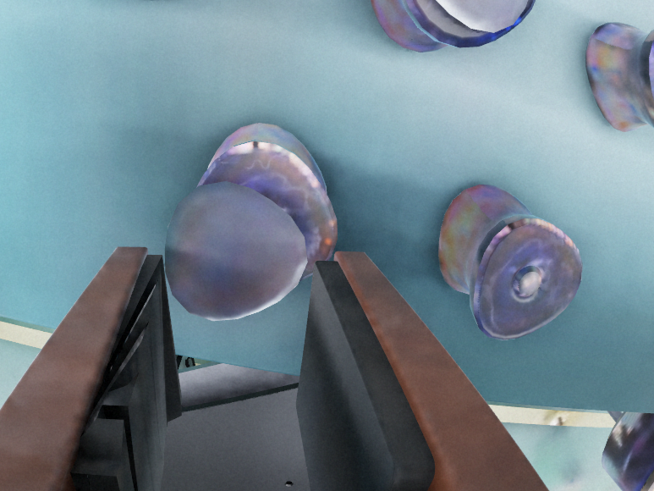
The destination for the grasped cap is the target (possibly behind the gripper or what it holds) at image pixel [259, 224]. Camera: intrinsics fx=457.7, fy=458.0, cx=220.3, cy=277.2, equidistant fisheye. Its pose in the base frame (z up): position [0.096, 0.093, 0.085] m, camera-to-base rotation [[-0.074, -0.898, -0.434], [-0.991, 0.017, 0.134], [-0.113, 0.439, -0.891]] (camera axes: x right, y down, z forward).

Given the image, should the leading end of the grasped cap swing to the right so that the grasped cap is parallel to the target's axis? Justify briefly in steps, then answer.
Leading end at (231, 253)
10 mm back along its center line: (233, 277)
If it were straight, that would be at (224, 285)
The difference has a component of 7.6 px to the right
At about 8.33 px/mm, that's 7.6 / 8.33 = 0.9 mm
Its back end leans asin(0.9 / 10) = 5° that way, so its leading end points to the left
Final answer: yes
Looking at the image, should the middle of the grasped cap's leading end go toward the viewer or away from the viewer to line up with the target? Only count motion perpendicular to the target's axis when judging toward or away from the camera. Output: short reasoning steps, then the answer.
Leading end at (231, 253), target at (259, 224)
Gap along the axis ≈ 4.9 mm
Pushed straight on, it lands at (234, 240)
Its miss has a component of 20.3 px away from the viewer
Scale that way ≈ 6.29 px/mm
Offset = 20.3 / 6.29 = 3.2 mm
Final answer: toward
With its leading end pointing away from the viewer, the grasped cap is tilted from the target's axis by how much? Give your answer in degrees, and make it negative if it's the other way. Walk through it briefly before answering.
If it were straight, the grasped cap would be seen about 24° from end-on
It's seen about 17° from end-on
Its back end leans 24 - 17 = 7° toward the viewer, so its leading end points away from the viewer
Final answer: 7
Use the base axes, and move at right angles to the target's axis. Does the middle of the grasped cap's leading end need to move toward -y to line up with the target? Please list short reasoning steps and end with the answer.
Move to the right ≈ 3.2 mm, along [-0.21, -0.98, 0.00]
Move away from the viewer ≈ -3.2 mm, along [-0.98, 0.21, 0.00]
y: 3.2 × -0.98 + -3.2 × 0.21 = -3.8 mm
Final answer: yes
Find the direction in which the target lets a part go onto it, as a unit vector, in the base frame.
[0.00, 0.00, -1.00]
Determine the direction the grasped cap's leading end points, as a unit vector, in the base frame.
[-0.11, 0.12, -0.99]
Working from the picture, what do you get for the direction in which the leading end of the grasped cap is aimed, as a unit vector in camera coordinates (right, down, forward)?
[0.00, -0.33, 0.94]
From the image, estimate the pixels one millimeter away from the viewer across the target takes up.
6.4
